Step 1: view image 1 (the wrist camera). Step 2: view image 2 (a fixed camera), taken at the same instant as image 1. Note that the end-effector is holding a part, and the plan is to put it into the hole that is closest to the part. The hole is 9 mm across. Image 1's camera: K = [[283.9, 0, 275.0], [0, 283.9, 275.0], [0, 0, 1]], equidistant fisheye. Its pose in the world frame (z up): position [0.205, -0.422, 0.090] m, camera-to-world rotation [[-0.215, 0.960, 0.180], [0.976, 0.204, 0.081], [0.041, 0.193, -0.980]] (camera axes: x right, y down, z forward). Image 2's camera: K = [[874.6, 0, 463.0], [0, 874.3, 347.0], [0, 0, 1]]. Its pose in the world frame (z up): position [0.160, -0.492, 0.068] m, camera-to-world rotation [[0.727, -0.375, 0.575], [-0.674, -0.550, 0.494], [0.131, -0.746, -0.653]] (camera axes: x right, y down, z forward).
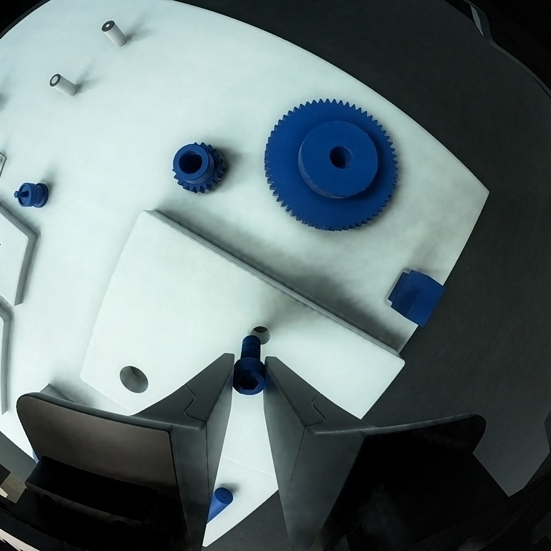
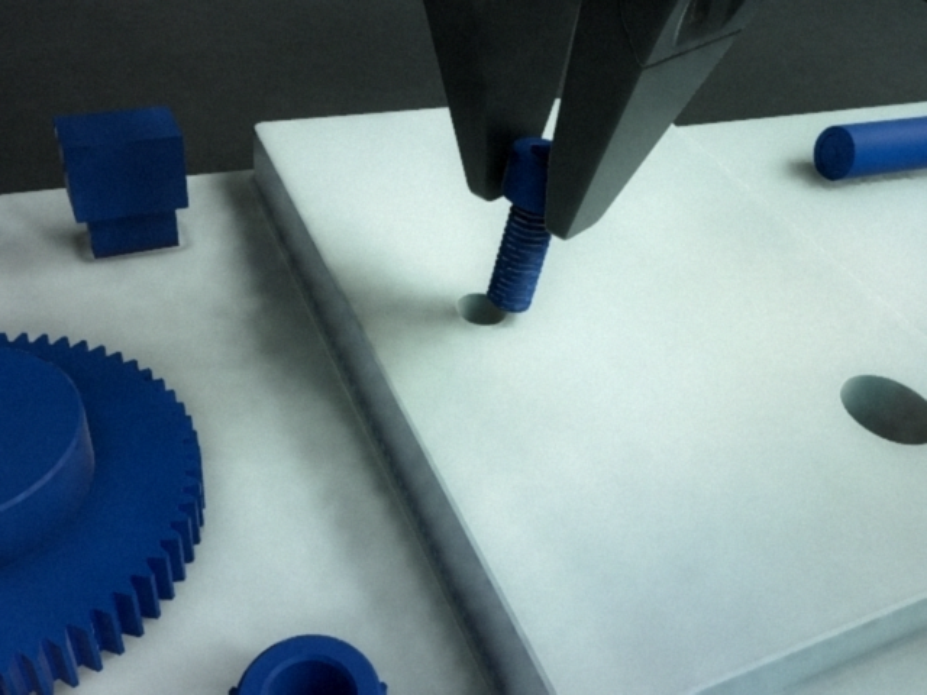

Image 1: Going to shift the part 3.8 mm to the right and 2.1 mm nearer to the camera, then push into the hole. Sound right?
Not yet. Tilt the part's rear end 8° nearer to the camera, pivoting on its leading end. Then make that move, and guide it straight in.
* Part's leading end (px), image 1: (251, 342)
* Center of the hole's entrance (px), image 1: (260, 335)
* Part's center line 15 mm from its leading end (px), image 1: (250, 361)
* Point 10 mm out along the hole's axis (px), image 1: (260, 345)
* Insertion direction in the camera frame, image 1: [-0.04, -0.19, 0.98]
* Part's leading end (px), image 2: (508, 300)
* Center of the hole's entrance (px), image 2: (481, 308)
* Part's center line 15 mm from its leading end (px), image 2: (529, 226)
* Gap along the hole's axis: 2.9 mm
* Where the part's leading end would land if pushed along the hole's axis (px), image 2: (505, 313)
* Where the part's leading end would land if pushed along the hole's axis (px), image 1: (251, 339)
